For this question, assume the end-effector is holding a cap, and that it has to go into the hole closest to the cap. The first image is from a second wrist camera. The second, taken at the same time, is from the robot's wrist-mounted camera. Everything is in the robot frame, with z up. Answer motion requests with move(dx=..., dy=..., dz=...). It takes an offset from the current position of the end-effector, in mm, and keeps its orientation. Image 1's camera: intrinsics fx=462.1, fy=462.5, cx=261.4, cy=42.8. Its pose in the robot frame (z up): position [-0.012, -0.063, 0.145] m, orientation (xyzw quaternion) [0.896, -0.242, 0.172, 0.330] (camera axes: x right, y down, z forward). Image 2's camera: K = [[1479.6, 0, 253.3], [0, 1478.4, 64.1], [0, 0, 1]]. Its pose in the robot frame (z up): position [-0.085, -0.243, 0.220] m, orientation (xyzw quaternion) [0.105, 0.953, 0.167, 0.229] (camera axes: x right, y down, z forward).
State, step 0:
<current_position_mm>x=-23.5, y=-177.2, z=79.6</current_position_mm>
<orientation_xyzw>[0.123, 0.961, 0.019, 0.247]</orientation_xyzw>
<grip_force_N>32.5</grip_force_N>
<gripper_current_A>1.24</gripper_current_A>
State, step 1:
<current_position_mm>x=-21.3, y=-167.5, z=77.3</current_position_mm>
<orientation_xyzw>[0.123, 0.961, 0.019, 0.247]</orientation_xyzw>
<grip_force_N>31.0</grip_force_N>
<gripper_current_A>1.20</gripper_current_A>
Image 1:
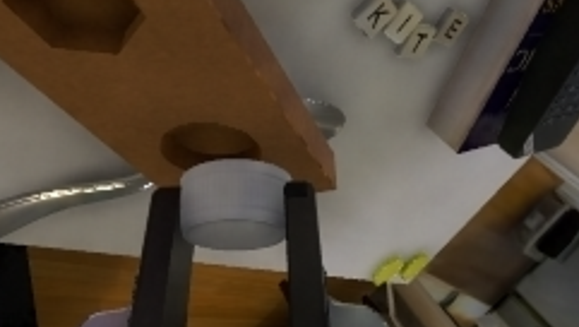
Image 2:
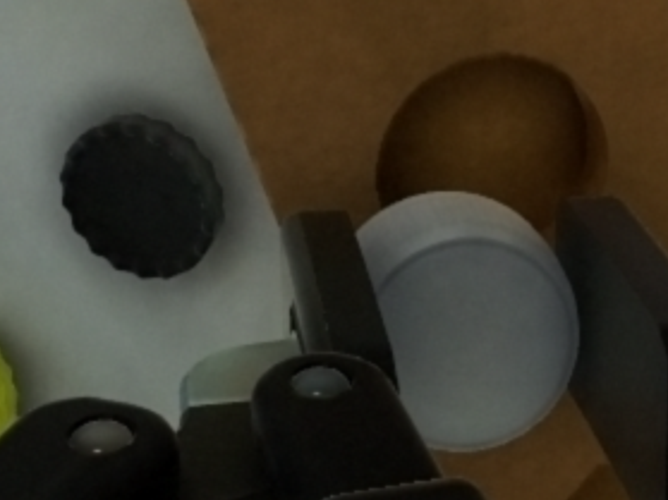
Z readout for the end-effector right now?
77.3

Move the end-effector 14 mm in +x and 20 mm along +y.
move(dx=14.0, dy=20.0, dz=0.0)

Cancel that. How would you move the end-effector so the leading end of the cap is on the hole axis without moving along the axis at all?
move(dx=-10.9, dy=-8.2, dz=-6.8)

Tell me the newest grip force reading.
31.0 N
